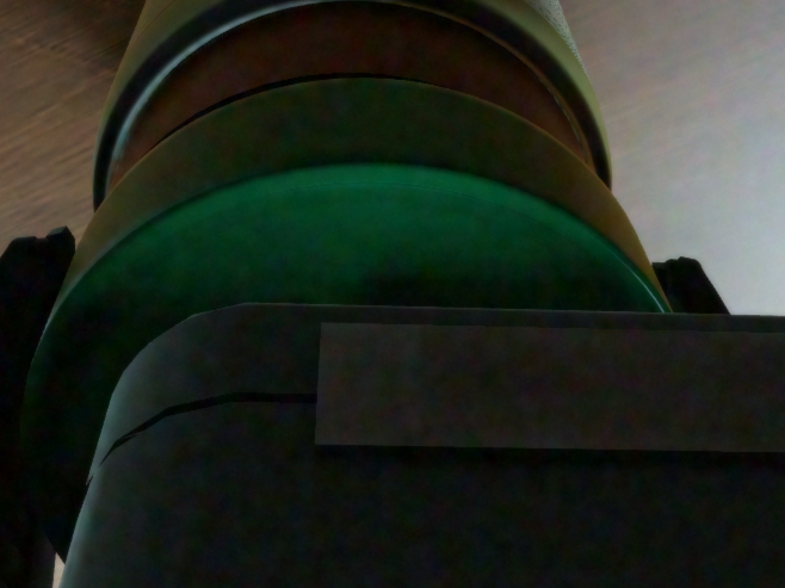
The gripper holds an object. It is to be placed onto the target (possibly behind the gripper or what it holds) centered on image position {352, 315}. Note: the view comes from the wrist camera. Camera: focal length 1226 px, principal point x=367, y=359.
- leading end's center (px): x=360, y=359
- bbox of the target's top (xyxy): [86, 72, 616, 501]
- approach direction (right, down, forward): [-0.01, -0.62, 0.79]
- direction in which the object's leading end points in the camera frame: [-0.02, -0.56, 0.83]
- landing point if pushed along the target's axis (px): x=360, y=339
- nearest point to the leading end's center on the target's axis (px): x=352, y=335
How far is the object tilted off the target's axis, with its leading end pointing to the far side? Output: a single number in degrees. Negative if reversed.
+4
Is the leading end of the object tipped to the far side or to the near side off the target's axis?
far side
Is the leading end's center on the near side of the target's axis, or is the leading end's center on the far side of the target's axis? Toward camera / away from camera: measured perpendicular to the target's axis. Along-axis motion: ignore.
far side
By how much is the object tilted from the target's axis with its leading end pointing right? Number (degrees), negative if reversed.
-1
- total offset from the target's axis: 4 mm
